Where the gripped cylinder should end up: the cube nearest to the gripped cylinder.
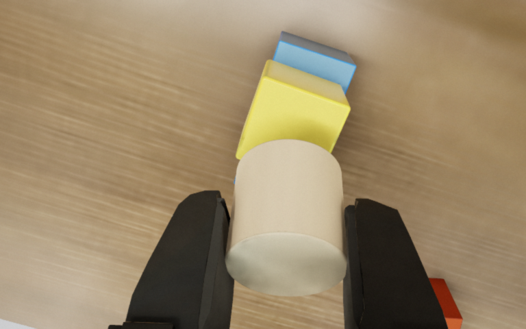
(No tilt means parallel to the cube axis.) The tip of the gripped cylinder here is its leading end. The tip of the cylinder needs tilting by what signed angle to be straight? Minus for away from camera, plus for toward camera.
-23°
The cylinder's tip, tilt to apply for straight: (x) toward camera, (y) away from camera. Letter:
y
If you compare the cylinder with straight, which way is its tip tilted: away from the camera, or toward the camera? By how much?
Toward the camera, 23 degrees
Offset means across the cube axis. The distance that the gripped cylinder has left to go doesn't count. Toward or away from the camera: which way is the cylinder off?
Away from the camera
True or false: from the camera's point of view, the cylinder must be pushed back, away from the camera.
False
